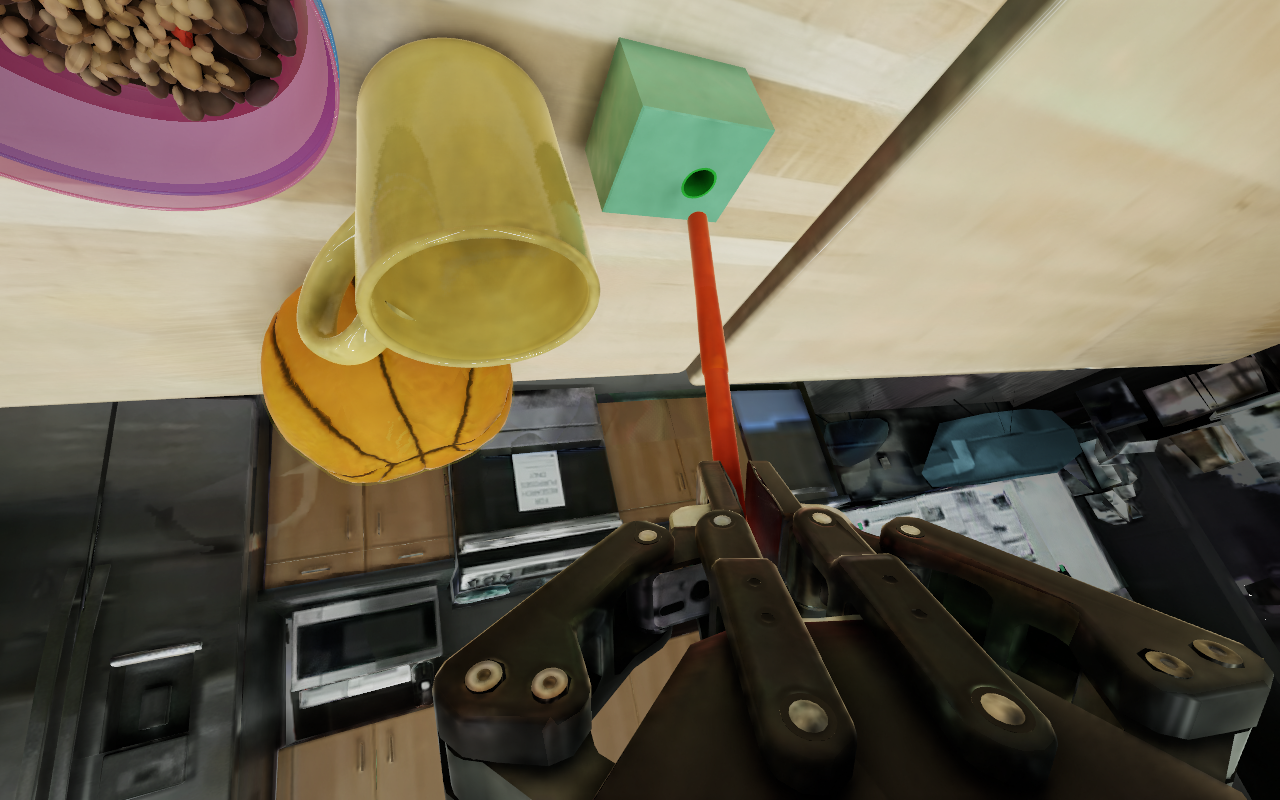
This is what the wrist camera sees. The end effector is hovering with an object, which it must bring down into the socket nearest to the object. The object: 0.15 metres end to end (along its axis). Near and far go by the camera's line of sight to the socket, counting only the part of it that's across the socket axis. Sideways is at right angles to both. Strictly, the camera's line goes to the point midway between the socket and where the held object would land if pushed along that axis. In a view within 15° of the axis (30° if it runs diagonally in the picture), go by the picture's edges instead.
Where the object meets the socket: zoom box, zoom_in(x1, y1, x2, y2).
zoom_in(610, 140, 770, 300)
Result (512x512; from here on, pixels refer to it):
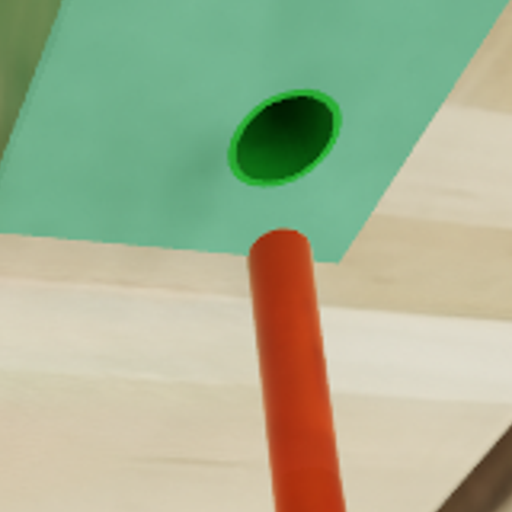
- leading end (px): [278, 256]
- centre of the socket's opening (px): [284, 139]
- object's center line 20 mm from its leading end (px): [291, 357]
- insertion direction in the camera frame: [-0.24, -0.90, 0.37]
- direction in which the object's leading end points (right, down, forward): [-0.03, -0.87, 0.50]
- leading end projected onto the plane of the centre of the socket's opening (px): [240, 151]
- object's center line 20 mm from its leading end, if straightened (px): [319, 367]

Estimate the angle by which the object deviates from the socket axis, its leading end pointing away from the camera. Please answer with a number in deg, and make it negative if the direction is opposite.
11

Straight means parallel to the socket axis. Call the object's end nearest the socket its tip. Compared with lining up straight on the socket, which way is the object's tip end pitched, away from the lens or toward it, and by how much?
Away from the lens, 11°

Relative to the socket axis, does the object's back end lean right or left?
left

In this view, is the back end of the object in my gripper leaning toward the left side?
Yes
